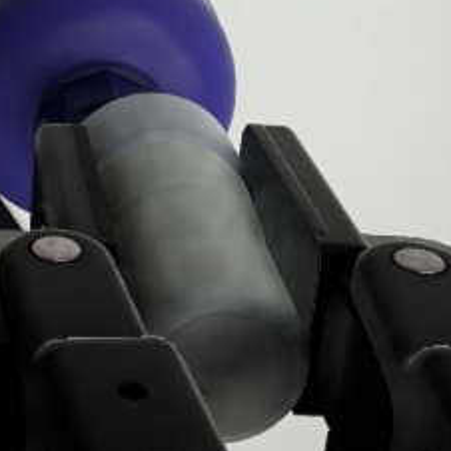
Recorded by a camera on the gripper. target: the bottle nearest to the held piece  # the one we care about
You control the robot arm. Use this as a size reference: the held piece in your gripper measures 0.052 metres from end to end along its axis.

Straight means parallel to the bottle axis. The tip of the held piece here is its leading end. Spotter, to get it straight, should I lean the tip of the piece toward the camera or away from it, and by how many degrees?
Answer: Toward the camera, 3°
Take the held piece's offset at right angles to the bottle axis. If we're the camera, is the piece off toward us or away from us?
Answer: toward us
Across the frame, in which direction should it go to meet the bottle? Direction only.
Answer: left
